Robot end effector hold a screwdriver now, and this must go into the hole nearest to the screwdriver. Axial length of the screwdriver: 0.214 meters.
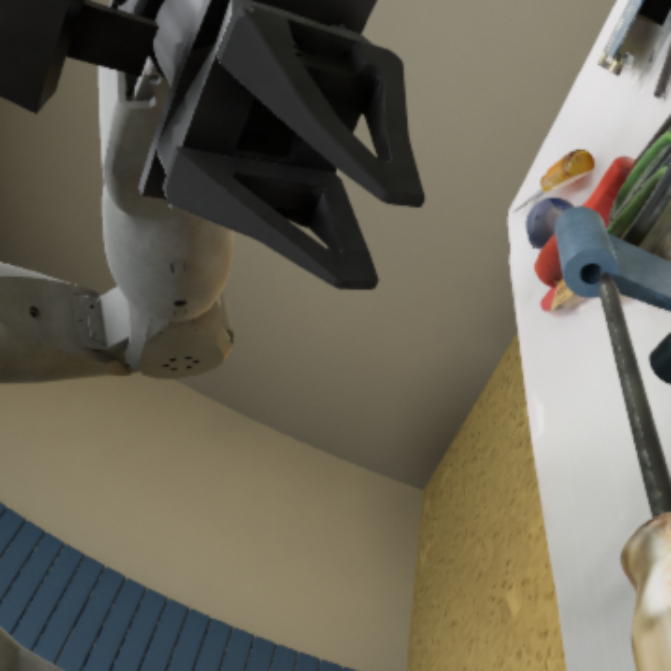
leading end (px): (604, 275)
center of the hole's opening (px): (591, 273)
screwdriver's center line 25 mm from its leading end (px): (614, 310)
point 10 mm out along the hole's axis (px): (595, 287)
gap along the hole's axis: 0 mm
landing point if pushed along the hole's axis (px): (604, 275)
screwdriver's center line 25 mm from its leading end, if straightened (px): (615, 311)
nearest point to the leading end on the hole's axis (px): (591, 274)

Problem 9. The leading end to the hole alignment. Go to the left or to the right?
left

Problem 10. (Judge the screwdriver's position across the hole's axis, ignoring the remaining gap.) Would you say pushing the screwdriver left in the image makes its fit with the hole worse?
No

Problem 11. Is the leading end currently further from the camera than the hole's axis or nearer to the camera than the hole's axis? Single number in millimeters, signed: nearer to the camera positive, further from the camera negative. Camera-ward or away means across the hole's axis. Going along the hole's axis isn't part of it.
-2
